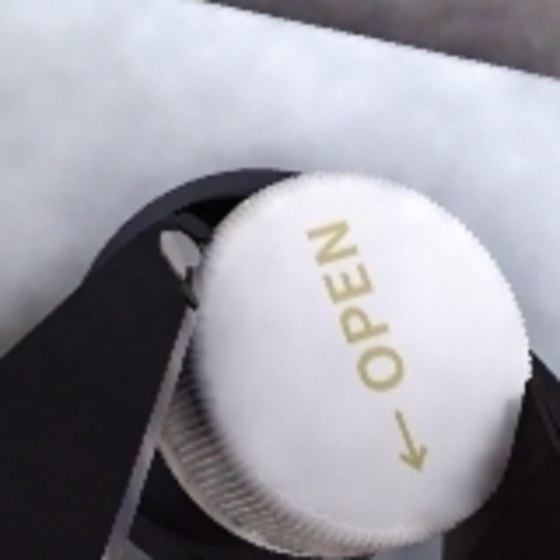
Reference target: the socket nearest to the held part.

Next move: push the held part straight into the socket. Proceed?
Not yet. Swing the held part's rear end 5° left and 13° toward the bottom of the picture, pivoting on its leading end. Shift the held part 2.3 mm left. Then guide it straight in.
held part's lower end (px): (302, 378)
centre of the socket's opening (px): (264, 373)
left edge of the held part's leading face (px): (141, 377)
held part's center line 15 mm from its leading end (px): (366, 345)
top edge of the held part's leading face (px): (286, 218)
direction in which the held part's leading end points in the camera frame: [-0.23, 0.41, 0.88]
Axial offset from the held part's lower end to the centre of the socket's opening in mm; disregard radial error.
Can't tell exactly when looking along the axis: probably 0 to 11 mm. A side view would settle it.
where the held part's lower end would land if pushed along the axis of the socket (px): (288, 374)
